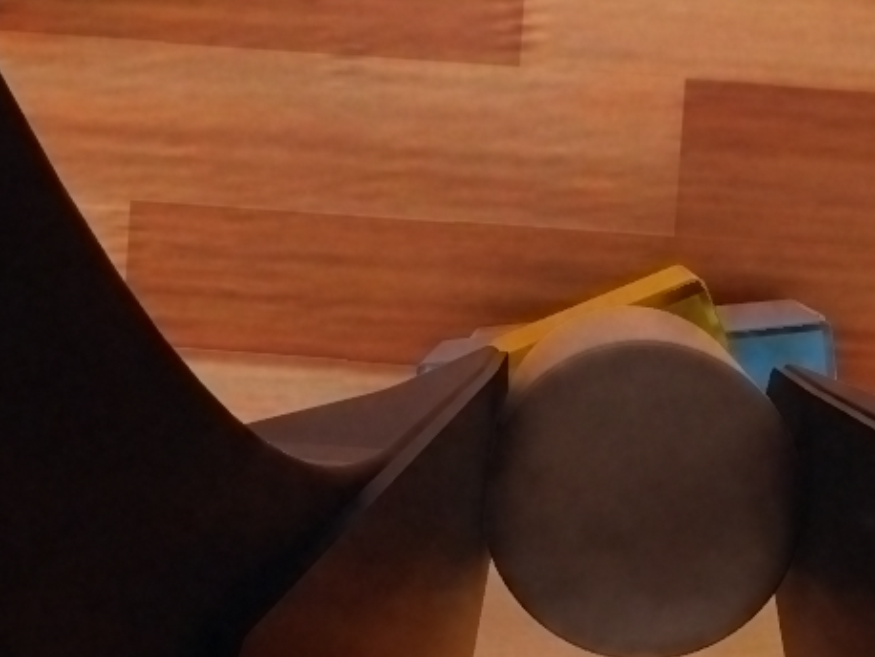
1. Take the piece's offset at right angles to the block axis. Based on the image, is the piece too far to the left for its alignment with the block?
Yes
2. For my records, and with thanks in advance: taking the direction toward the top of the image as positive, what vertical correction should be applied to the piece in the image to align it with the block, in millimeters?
-2 mm
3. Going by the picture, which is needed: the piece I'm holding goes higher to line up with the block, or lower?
lower
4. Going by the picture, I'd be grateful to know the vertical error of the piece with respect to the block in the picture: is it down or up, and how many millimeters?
Up, 2 mm
